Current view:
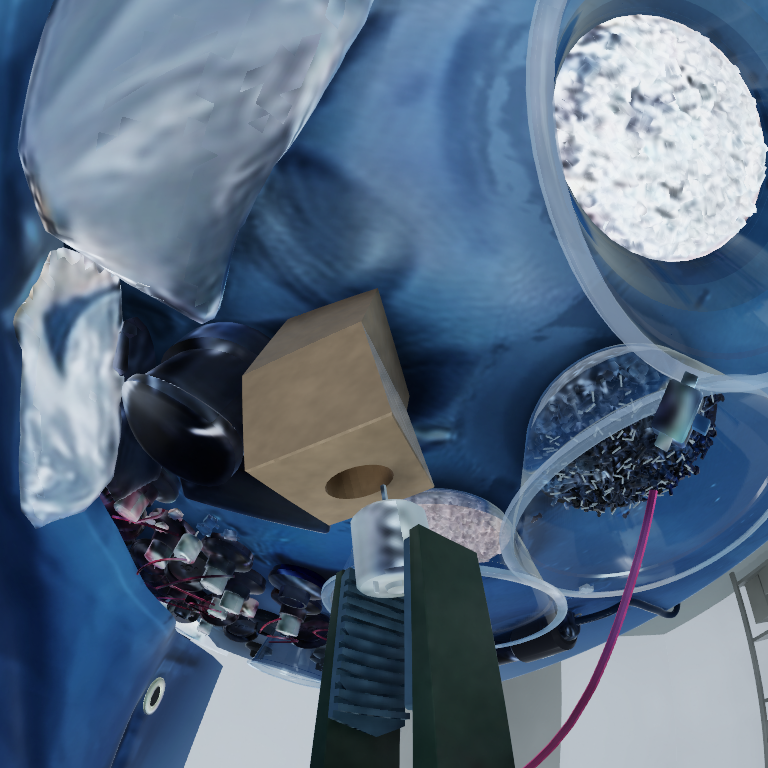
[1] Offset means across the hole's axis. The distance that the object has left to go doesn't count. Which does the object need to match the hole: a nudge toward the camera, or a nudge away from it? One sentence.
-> It needs a nudge away from the camera.

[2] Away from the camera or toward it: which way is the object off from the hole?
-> toward

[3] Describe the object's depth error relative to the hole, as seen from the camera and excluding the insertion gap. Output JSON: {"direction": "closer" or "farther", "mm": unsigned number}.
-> {"direction": "closer", "mm": 7}

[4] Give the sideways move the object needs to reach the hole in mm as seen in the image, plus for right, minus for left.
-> -8 mm

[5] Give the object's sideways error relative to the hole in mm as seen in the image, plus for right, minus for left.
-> +8 mm

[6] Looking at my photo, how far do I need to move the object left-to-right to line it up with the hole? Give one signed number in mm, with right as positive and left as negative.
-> -8 mm

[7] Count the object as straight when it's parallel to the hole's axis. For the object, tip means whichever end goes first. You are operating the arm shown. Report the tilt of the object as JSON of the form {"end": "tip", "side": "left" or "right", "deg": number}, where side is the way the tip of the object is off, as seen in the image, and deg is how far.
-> {"end": "tip", "side": "right", "deg": 6}

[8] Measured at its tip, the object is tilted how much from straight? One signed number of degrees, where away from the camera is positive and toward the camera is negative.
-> +10°

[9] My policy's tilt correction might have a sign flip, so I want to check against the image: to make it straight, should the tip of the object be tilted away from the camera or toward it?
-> The tip should be tilted toward the camera.

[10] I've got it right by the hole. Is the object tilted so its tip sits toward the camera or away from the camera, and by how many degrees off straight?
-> Tip away from the camera, 10°
